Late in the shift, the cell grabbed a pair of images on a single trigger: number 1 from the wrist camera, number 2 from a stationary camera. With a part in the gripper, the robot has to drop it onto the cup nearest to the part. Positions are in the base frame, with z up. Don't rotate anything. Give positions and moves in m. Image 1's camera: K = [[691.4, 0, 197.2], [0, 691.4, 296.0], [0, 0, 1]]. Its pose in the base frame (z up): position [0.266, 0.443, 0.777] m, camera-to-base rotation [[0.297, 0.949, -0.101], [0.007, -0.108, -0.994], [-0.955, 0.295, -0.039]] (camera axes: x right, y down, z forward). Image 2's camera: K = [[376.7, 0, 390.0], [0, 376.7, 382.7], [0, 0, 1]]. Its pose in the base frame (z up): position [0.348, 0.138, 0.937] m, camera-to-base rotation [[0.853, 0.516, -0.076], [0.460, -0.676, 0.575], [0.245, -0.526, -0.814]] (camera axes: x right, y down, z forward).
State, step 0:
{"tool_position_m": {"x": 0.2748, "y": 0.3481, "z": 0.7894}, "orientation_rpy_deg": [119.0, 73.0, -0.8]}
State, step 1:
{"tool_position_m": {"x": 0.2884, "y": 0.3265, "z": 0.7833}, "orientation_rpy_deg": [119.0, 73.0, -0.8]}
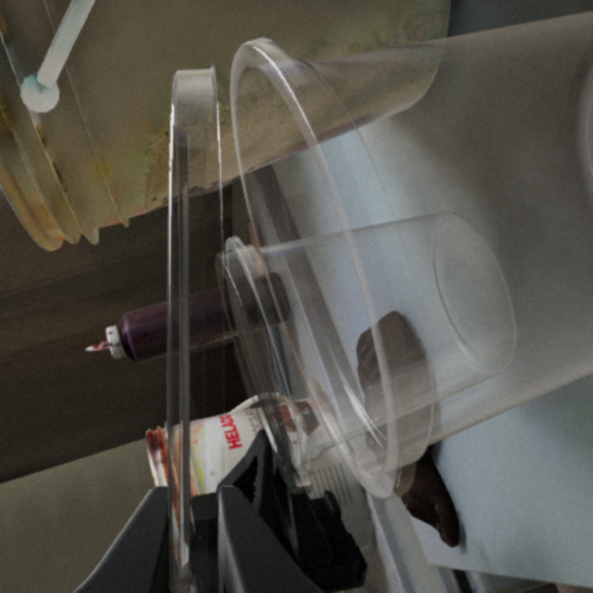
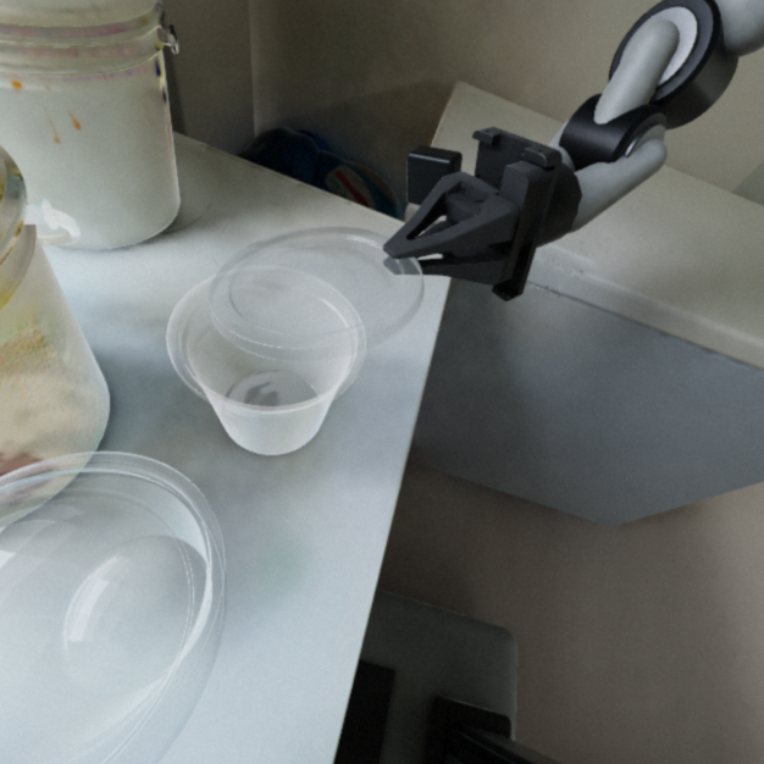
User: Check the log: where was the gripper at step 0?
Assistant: {"x": 0.2748, "y": 0.3481, "z": 0.7894}
